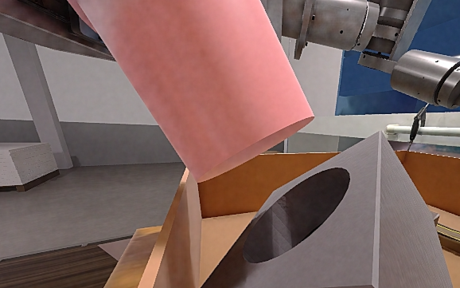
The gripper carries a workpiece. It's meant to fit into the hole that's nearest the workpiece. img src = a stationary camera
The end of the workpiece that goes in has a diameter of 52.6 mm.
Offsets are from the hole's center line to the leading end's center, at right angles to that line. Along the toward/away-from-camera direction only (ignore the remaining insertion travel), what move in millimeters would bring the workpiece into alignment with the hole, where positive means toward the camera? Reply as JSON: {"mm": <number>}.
{"mm": 4}

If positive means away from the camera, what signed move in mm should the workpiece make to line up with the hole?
-4 mm

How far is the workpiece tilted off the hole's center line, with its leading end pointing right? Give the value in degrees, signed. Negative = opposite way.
-11

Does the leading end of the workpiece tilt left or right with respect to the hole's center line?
Left

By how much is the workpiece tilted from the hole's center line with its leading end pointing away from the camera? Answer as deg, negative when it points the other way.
-4

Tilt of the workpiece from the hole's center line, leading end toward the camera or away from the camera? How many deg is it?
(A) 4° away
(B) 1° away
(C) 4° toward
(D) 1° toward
C

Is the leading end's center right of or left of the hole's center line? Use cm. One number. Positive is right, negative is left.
0.4

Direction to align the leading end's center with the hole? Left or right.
Left
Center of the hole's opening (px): (291, 208)
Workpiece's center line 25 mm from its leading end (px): (224, 92)
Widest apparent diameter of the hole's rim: 135 px
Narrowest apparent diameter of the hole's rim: 48 px
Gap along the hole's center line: 2.7 cm
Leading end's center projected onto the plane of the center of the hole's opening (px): (297, 200)
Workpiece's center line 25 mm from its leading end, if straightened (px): (213, 97)
